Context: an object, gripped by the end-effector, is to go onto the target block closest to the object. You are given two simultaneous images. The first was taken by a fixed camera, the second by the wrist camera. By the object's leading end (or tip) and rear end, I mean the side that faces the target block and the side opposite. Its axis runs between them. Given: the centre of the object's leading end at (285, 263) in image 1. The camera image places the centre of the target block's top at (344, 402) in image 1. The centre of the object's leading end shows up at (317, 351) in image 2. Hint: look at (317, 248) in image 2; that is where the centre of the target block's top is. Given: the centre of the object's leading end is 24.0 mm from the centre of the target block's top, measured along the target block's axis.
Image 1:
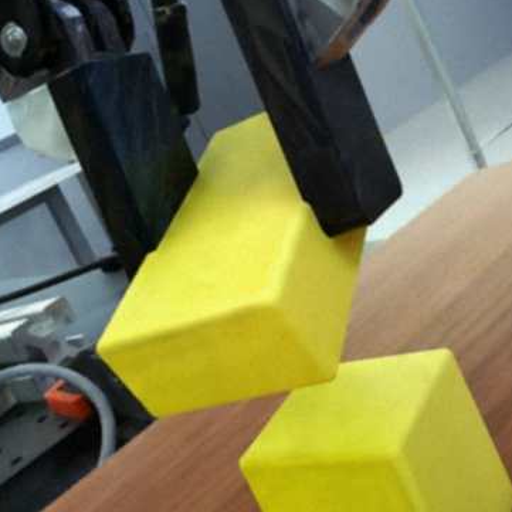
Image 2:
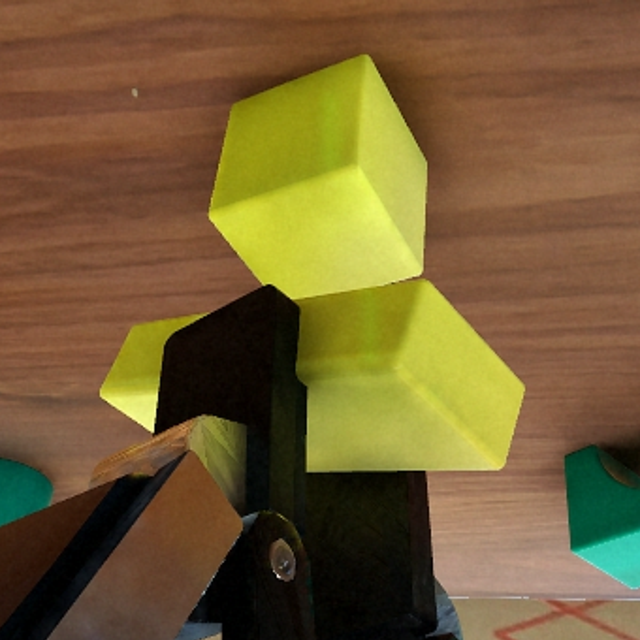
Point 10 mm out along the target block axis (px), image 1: (318, 348)
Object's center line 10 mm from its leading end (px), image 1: (254, 215)
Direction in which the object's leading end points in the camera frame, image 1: [0.52, 0.77, 0.37]
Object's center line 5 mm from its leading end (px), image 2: (308, 378)
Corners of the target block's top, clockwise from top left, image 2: (201, 215), (358, 166), (427, 279), (283, 315)
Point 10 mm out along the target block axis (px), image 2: (311, 291)
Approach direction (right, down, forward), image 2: [0.08, -0.79, 0.61]
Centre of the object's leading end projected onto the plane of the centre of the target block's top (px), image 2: (330, 239)
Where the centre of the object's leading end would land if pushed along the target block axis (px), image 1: (346, 391)
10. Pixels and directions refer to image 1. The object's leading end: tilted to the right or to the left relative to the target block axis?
Right
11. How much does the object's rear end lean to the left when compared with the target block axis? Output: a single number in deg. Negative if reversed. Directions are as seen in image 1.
6.4
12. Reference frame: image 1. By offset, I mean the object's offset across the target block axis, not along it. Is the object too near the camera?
No
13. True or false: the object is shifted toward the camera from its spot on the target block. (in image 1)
False
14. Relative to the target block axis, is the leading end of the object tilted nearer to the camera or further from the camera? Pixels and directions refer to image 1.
Further
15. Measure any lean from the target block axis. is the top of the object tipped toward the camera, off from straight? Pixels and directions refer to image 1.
yes
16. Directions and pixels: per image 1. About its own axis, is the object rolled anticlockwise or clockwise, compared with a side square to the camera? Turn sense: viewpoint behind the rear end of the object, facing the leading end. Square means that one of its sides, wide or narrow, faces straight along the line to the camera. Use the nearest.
Clockwise
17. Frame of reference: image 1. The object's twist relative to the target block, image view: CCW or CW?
CCW
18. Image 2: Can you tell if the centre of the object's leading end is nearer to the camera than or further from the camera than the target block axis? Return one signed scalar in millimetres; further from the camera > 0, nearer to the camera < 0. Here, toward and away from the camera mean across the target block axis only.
-2.5
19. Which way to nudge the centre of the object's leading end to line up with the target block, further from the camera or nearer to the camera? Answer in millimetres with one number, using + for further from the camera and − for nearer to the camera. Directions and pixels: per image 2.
2.5
